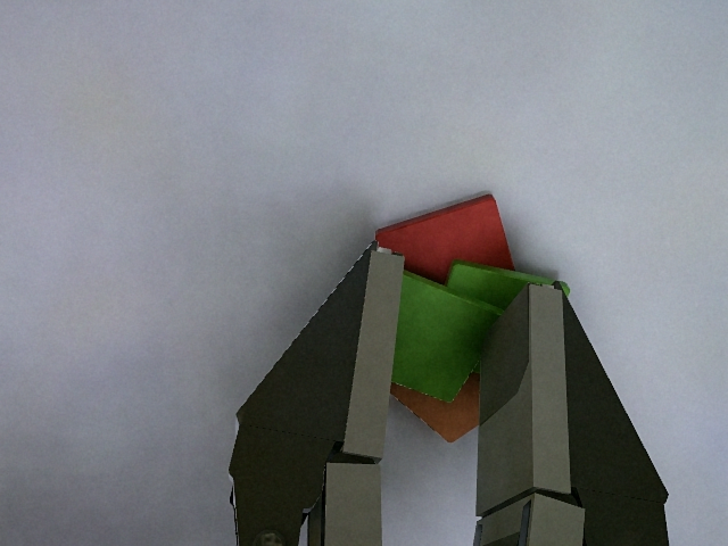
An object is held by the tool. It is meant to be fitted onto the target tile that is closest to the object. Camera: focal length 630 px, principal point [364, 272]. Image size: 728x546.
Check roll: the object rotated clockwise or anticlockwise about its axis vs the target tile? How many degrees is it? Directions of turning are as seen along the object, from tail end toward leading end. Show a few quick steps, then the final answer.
Across its leading end, its midline runs from [371, 313] to [476, 354]
Matched to the target tile, that would run from [367, 322] to [481, 346]
So it's rolled about 11° clockwise
So: clockwise, 11°

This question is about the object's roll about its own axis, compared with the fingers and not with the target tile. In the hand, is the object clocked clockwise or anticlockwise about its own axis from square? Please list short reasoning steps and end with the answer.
Across its leading end, its midline runs from [371, 313] to [476, 354]
Square in the fingers, that would run from [367, 323] to [481, 345]
So it's rolled about 11° clockwise
So: clockwise

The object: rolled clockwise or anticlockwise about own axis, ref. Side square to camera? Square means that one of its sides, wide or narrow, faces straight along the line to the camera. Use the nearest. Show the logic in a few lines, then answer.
Across its leading end, its midline runs from [371, 313] to [476, 354]
Square to the camera, that would run from [366, 340] to [483, 328]
So it's rolled about 32° clockwise
So: clockwise

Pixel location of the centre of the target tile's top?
[494, 327]

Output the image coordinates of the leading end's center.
[424, 334]

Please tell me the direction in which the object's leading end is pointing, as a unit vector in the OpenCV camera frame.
[0.02, -0.48, 0.88]

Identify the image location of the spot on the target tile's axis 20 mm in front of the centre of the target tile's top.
[511, 385]

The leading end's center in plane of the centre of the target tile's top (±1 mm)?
yes

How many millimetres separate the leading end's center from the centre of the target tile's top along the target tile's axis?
0.3 mm

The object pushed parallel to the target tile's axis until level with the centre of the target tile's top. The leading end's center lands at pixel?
[424, 333]
